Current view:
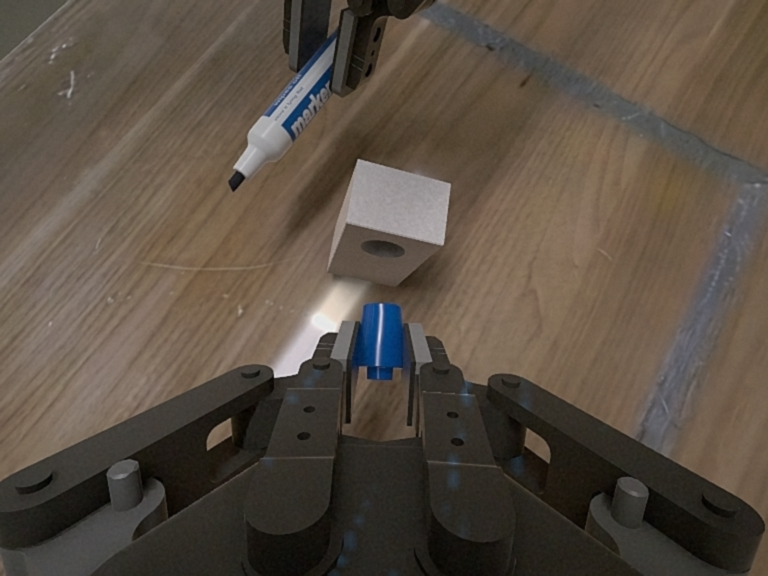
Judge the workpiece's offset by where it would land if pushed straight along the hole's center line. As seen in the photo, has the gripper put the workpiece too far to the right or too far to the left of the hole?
It has put it too far to the right.
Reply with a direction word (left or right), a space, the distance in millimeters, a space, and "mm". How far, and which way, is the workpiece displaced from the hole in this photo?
right 4 mm
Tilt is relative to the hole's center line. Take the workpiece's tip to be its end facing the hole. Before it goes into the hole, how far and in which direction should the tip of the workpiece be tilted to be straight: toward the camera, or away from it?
2° away from the camera
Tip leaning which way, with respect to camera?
Toward the camera.
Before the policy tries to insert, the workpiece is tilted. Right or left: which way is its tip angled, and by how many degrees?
Left, 6 degrees
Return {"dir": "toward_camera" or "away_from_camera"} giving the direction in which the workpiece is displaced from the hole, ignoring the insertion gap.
{"dir": "toward_camera"}
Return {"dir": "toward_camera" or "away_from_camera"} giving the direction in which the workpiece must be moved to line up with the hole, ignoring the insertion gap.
{"dir": "away_from_camera"}
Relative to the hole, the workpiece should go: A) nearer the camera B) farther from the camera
B
